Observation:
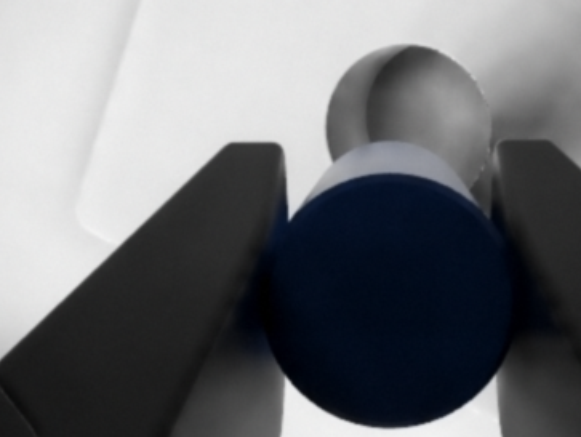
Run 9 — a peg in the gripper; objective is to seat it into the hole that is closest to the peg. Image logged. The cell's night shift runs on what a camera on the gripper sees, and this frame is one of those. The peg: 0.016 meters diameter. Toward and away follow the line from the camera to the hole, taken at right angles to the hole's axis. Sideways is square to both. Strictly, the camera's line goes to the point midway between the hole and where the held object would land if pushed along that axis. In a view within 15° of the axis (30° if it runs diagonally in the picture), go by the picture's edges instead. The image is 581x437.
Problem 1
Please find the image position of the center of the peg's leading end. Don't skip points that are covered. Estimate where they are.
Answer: [389, 224]

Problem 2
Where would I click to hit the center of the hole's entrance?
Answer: [407, 130]

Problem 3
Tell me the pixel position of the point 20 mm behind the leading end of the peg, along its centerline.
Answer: [389, 248]

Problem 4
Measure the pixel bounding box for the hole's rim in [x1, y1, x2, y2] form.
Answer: [325, 44, 490, 214]

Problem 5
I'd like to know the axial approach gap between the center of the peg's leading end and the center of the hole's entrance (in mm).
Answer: 6.4

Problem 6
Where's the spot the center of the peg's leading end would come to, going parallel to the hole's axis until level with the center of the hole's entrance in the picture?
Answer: [407, 214]

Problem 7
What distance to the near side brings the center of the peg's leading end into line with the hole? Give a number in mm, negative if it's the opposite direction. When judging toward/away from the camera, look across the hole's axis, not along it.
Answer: +3.7

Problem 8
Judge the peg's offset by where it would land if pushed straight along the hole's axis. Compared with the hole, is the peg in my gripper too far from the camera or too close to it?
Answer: It's too far from the camera.

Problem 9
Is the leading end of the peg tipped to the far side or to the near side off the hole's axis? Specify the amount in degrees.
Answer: 16° to the far side
